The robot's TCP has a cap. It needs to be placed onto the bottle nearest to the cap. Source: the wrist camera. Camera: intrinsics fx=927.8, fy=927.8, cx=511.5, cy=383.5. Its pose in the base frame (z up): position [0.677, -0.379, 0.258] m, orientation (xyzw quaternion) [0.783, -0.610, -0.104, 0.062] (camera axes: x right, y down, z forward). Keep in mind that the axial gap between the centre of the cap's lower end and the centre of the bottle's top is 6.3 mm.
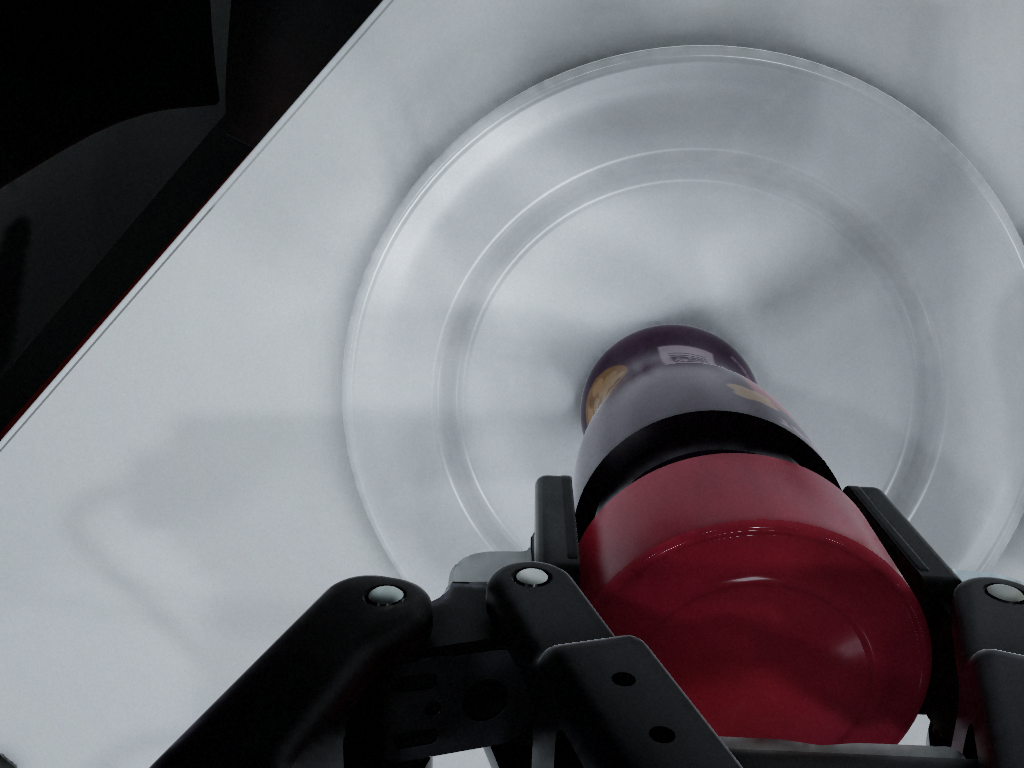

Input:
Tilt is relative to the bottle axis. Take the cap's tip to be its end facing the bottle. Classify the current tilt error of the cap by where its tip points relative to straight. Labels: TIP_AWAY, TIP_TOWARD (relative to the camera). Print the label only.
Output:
TIP_TOWARD
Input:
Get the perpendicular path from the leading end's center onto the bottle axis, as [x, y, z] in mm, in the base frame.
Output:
[0.9, 0.2, 0.0]
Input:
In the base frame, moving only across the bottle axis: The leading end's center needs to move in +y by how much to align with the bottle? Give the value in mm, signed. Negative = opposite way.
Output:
0.2
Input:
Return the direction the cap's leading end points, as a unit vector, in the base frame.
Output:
[0.13, 0.08, -0.99]
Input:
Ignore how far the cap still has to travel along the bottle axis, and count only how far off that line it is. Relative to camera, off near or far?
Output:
Far
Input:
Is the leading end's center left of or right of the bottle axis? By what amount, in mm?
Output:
left, 0.3 mm
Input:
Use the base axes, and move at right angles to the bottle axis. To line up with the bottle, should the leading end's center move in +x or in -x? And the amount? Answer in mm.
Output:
+x, 0.9 mm
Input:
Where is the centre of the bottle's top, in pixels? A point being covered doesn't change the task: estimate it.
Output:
(718, 570)
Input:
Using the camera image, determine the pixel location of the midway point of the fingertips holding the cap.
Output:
(699, 524)
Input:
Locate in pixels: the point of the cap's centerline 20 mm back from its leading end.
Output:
(747, 674)
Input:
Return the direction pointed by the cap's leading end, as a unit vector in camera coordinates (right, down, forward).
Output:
[0.04, -0.37, 0.93]
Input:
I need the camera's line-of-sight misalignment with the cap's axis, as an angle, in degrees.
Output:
35°
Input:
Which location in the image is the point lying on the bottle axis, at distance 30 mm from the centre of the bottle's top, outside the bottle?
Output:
(746, 663)
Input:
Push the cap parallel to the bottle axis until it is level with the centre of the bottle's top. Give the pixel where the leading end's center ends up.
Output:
(717, 575)
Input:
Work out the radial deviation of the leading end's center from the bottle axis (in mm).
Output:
0.9 mm
